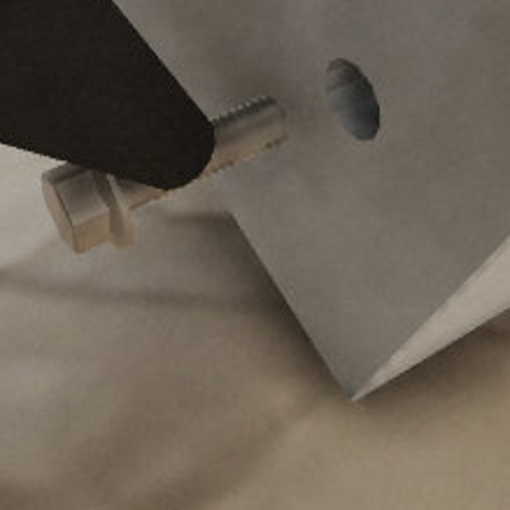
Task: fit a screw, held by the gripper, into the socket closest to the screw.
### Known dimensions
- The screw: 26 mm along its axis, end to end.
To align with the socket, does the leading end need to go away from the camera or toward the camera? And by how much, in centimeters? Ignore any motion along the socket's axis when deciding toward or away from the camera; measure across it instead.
toward, 1.0 cm
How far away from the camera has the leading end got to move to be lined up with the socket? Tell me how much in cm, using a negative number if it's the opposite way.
-1.0
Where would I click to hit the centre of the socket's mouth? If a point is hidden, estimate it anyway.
x=351, y=100
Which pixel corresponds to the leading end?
x=277, y=118
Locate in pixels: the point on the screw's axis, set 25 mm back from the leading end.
x=70, y=207
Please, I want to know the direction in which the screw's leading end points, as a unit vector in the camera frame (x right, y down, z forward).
[0.85, -0.36, 0.40]
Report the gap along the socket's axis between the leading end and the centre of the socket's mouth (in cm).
0.4 cm
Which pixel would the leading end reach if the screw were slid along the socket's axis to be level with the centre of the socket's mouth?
x=304, y=106
